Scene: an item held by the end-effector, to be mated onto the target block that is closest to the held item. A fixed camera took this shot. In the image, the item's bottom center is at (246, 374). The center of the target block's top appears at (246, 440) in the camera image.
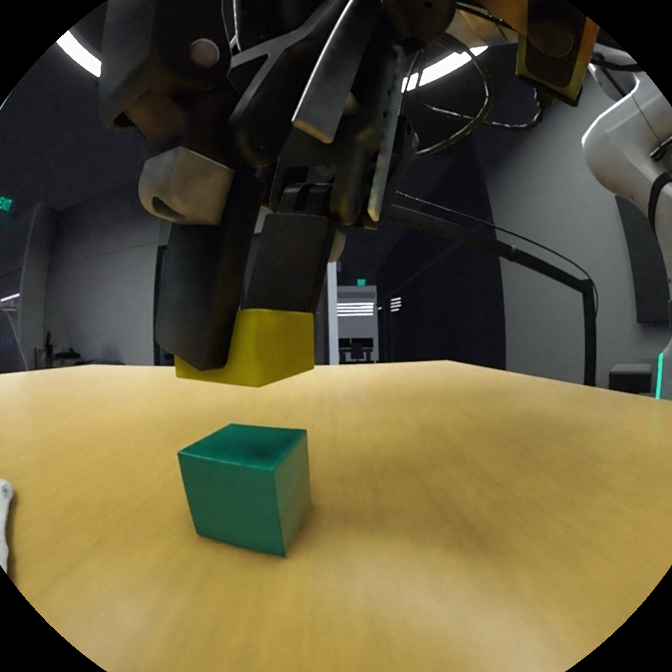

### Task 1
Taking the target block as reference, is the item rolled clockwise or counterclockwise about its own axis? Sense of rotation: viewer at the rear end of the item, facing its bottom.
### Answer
clockwise
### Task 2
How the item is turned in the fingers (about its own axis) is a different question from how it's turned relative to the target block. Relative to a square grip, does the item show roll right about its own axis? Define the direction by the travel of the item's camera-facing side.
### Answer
yes
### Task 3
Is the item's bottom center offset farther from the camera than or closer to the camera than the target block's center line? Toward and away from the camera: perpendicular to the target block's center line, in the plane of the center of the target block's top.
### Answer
closer
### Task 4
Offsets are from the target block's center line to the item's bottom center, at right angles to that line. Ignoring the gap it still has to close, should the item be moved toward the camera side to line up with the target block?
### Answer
No
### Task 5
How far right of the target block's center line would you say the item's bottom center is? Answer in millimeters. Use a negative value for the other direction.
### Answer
1.5
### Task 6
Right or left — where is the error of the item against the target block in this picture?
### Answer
Right
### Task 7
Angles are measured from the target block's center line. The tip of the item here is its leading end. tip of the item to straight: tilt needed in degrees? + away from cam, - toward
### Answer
-2°
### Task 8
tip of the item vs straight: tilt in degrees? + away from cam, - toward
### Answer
+2°
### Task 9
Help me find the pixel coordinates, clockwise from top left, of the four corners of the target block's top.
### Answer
(174, 451), (230, 422), (308, 428), (273, 469)
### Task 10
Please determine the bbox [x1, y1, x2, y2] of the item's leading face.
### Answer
[174, 365, 315, 388]
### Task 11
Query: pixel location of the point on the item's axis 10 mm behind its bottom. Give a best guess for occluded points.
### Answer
(245, 334)
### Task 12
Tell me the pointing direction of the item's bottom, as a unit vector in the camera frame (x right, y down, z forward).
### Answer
[0.02, 1.00, 0.03]
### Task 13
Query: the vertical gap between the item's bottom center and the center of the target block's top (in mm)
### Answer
19.2
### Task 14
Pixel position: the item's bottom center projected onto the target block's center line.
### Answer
(241, 372)
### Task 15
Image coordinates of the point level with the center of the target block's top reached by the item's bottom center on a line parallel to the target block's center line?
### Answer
(252, 446)
